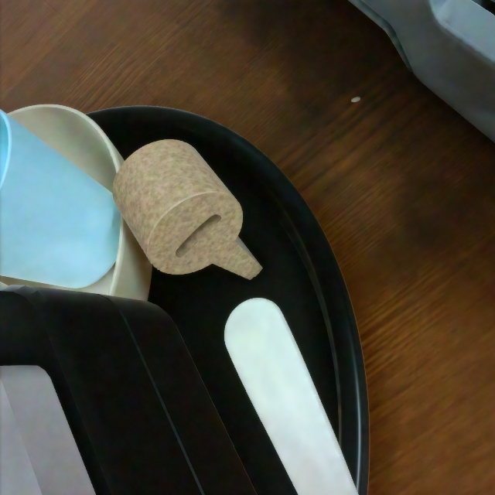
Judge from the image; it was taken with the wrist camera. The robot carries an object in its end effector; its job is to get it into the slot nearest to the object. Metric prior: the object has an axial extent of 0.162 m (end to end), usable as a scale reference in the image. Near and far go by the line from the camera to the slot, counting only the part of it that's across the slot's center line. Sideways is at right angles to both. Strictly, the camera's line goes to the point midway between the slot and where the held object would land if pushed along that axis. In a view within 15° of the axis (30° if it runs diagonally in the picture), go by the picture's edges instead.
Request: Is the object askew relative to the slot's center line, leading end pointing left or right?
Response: right

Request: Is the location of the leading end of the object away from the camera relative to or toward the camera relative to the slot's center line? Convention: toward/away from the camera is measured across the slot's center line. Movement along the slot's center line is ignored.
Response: toward

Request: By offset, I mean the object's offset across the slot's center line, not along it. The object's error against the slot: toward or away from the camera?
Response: Toward
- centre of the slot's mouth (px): (197, 235)
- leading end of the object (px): (241, 304)
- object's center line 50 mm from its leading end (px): (304, 438)
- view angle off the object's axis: 57.9°
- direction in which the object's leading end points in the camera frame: [-0.37, -0.71, 0.60]
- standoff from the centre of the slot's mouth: 43 mm
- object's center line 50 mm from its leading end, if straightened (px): (325, 425)
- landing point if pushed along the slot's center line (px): (186, 225)
